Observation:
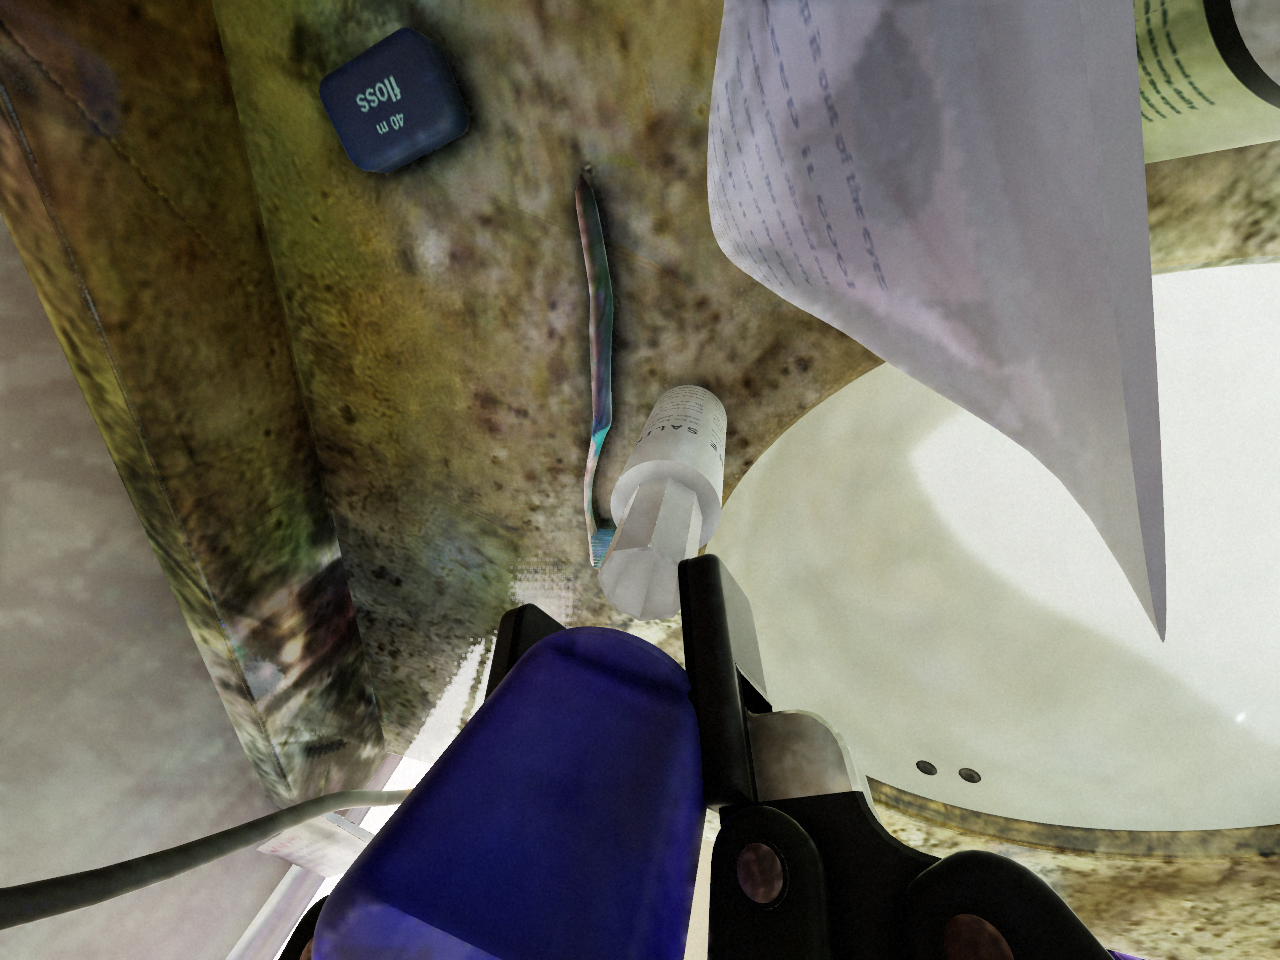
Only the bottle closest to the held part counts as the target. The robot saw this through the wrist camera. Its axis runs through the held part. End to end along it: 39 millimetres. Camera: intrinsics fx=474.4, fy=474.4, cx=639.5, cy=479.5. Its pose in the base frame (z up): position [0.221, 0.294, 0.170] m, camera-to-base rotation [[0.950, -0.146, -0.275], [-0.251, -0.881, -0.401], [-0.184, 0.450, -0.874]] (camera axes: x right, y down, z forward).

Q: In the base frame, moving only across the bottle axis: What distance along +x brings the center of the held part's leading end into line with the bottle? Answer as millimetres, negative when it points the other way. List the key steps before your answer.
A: Move right ≈ 0.0 mm, along [0.89, -0.45, 0.00]
Move to the far side ≈ 6.6 mm, along [-0.45, -0.89, 0.00]
x: 0.0 × 0.89 + 6.6 × -0.45 = -3.0 mm
Final answer: -3.0
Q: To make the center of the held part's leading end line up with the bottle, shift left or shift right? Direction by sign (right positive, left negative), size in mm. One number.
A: 0.0
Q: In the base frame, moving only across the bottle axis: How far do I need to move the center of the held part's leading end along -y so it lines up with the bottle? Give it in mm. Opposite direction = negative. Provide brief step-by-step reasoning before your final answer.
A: Move right ≈ 0.0 mm, along [0.89, -0.45, 0.00]
Move to the far side ≈ 6.6 mm, along [-0.45, -0.89, 0.00]
y: 0.0 × -0.45 + 6.6 × -0.89 = -5.9 mm
Final answer: 5.9
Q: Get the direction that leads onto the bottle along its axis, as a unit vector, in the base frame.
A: [0.00, 0.00, -1.00]
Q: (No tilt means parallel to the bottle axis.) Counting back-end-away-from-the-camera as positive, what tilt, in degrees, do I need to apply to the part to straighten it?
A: 13 degrees
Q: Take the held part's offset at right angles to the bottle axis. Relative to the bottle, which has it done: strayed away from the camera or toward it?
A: toward
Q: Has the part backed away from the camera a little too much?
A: No
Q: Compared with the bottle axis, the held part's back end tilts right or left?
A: Left
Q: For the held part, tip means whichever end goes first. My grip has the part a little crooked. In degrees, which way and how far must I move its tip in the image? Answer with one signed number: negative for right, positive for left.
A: 7°
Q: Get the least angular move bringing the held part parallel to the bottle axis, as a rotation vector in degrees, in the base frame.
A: [15, 0, 0]
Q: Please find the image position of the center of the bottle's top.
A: (643, 585)
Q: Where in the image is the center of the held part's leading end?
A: (605, 725)
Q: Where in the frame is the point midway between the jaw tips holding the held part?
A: (625, 601)
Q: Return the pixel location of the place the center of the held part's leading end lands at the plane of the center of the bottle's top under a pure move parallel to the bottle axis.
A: (649, 565)
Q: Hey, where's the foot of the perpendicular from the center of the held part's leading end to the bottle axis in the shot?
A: (599, 748)
